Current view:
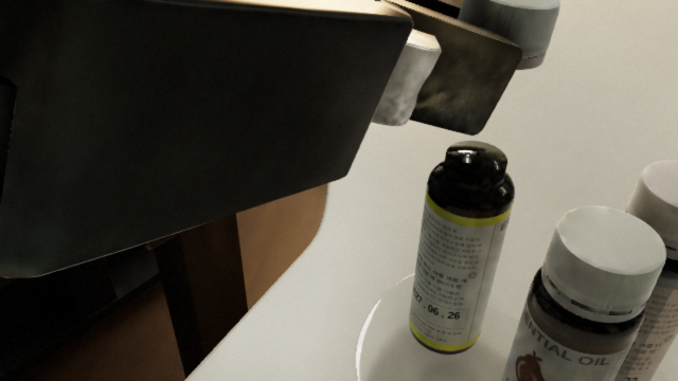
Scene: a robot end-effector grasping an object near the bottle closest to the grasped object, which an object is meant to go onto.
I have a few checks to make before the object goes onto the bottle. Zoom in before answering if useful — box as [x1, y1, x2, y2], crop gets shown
[340, 0, 600, 260]
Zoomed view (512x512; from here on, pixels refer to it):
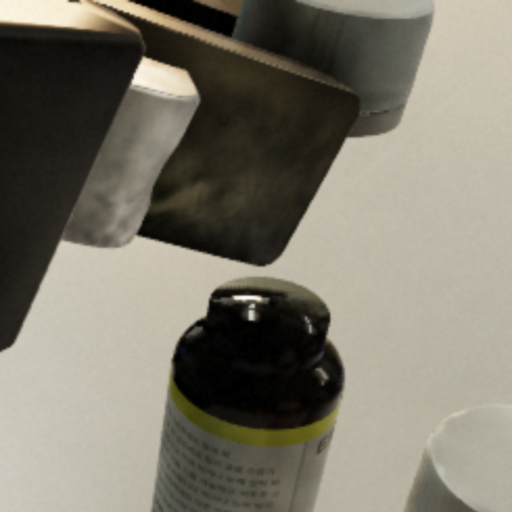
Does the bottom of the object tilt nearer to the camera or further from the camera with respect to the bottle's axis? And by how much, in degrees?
nearer, 4 degrees
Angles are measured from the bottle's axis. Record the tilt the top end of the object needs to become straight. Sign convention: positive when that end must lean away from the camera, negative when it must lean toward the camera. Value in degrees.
-4°
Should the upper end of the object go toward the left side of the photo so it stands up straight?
Yes
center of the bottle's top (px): (269, 309)
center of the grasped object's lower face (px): (309, 100)
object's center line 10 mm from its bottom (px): (333, 18)
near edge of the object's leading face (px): (304, 133)
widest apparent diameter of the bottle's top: 123 px
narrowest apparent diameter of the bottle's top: 66 px
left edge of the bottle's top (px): (208, 298)
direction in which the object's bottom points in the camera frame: [-0.12, 0.81, 0.57]
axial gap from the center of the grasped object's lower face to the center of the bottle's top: 28.7 mm
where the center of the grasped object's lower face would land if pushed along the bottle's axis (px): (271, 299)
